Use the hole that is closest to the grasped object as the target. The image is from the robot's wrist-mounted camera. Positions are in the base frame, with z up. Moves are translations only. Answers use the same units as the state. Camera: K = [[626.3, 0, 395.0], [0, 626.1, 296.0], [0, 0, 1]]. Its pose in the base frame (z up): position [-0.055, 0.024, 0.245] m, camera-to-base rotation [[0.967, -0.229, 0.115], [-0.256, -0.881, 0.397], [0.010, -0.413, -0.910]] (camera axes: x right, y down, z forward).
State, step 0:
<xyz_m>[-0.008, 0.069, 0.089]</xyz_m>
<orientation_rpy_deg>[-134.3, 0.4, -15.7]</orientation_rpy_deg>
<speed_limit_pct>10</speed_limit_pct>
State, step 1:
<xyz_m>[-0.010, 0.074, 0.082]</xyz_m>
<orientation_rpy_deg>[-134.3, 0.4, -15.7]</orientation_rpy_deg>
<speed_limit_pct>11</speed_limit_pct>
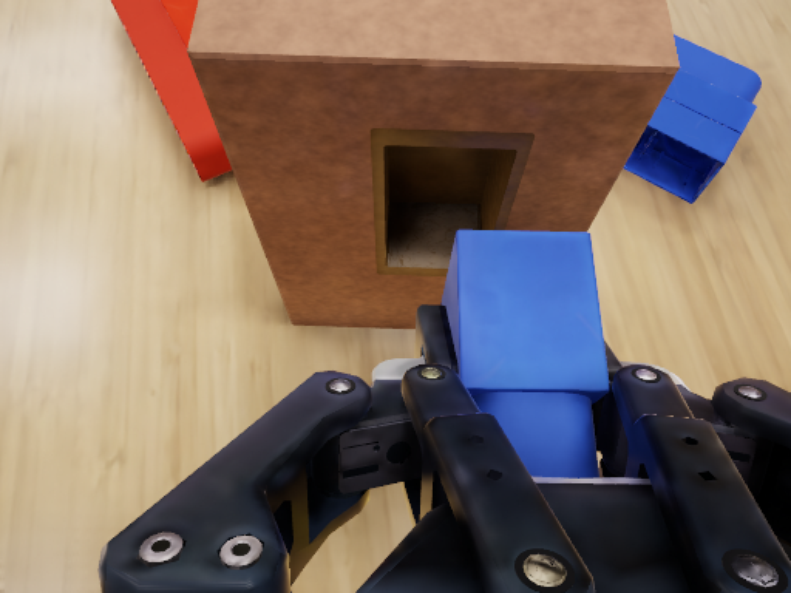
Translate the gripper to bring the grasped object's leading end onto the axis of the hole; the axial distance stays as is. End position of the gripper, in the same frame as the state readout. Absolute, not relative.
[-0.026, 0.079, 0.084]
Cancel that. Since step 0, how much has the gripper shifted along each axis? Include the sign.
[-0.002, 0.005, -0.007]
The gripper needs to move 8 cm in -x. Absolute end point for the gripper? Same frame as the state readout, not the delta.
[-0.090, 0.074, 0.082]
